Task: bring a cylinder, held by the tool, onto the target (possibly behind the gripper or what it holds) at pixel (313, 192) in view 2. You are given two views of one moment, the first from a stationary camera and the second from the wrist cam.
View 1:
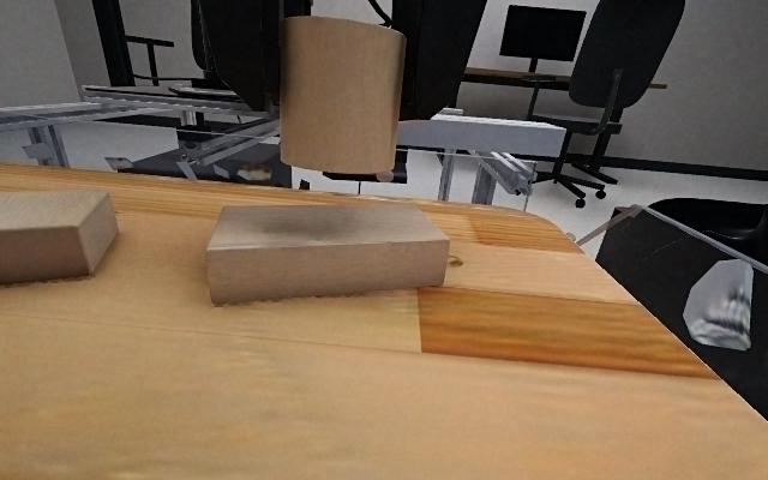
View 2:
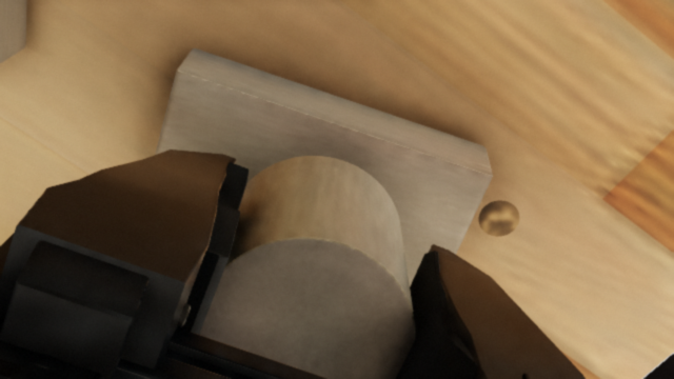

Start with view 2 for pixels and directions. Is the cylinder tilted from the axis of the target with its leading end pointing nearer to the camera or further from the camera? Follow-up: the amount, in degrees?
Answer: Further, 3°
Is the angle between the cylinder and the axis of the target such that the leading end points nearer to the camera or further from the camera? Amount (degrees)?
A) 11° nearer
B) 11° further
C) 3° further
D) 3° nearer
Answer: C
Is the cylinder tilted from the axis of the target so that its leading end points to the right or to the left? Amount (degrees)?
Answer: Left, 2°
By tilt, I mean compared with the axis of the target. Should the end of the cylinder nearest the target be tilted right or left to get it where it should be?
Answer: right
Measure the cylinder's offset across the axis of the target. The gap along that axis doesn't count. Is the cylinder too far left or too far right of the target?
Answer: right
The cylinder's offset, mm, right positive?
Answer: 2 mm
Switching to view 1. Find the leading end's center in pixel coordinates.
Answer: [338, 163]
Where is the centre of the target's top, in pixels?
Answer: [331, 221]
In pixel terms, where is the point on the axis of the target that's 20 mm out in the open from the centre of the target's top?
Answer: [333, 149]
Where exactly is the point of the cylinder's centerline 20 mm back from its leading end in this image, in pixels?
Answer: [342, 80]
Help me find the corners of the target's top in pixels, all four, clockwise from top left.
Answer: [221, 205], [415, 203], [452, 238], [203, 249]
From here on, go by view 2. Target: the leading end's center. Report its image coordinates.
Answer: [314, 236]
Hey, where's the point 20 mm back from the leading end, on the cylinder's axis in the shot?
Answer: [309, 296]
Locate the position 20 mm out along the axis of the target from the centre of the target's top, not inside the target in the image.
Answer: [303, 245]
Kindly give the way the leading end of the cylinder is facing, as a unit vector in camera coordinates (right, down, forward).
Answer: [0.01, -0.39, 0.92]
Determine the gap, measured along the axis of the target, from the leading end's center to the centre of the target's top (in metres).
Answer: 0.016 m
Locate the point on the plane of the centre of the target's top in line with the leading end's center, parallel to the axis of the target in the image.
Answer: [321, 193]
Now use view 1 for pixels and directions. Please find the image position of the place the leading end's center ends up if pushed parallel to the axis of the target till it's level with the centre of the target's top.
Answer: [337, 220]
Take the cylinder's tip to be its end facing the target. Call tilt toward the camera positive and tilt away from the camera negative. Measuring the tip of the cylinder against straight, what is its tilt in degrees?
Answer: +4°
